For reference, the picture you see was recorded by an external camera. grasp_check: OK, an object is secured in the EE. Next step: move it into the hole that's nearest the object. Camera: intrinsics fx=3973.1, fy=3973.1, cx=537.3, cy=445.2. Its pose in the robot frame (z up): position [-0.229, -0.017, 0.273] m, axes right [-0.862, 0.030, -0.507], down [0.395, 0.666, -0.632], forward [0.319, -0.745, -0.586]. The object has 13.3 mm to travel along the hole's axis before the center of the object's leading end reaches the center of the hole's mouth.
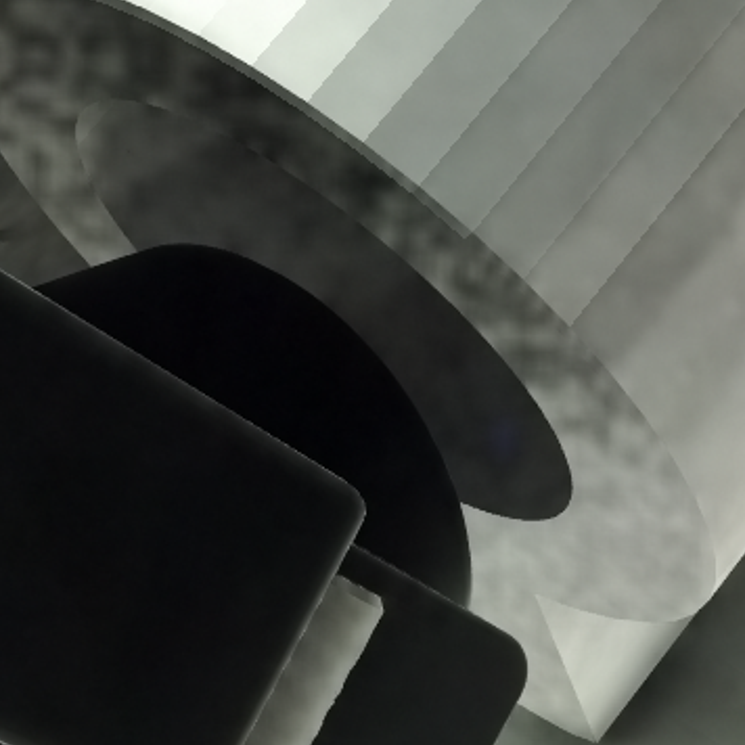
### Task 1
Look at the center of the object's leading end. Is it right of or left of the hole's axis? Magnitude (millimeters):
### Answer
Right, 6.0 mm

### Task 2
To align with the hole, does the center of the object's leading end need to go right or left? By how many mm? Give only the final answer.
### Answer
Left, 6.0 mm

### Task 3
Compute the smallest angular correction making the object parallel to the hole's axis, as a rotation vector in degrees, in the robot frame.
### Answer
[-15, 15, -10]

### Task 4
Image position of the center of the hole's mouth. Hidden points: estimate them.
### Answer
(320, 316)

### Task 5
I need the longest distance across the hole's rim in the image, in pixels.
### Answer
625 px

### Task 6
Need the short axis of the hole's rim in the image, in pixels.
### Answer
179 px

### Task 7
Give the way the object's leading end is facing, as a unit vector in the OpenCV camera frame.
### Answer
[0.63, -0.49, 0.61]

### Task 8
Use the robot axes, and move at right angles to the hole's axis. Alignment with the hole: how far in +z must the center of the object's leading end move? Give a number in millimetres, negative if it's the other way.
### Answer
5.4

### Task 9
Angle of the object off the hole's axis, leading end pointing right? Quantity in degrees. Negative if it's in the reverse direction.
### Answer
12.1

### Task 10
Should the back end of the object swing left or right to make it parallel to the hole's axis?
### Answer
Right

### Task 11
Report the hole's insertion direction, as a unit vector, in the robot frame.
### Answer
[-0.71, -0.70, 0.00]

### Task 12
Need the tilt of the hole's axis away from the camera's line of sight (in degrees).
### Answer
73.3°

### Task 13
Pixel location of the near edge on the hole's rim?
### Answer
(380, 239)

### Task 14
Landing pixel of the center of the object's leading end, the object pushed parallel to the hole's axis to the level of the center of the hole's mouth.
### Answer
(369, 359)

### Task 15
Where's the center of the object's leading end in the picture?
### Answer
(280, 467)

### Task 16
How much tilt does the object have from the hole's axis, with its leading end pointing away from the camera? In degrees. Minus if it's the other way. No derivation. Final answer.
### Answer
20.3

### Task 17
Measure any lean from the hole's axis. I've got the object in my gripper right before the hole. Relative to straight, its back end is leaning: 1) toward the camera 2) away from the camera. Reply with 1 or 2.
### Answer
1

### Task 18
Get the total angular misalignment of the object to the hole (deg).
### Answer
23.5°
